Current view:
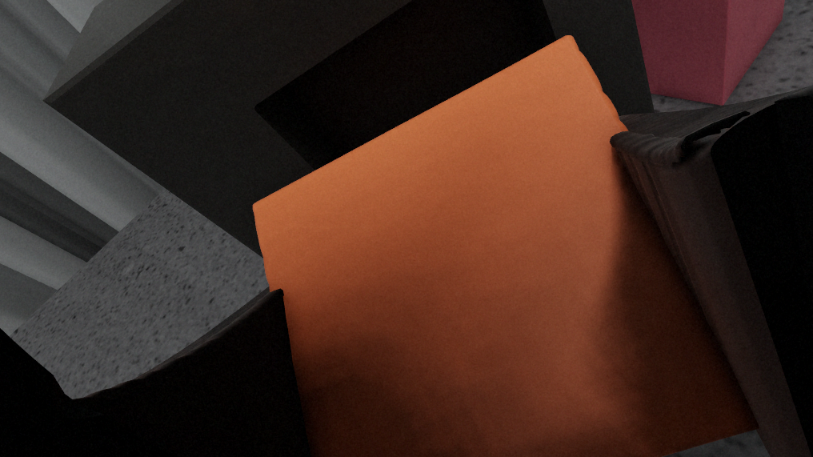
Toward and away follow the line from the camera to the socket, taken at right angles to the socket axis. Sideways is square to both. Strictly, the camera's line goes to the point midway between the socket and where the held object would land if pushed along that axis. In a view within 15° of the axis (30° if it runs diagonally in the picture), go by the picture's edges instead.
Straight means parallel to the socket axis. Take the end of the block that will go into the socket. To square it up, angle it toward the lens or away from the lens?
Away from the lens
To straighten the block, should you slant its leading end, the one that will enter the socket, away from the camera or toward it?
away
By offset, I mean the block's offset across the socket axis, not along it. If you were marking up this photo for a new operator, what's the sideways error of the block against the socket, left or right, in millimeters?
Left, 3.1 mm
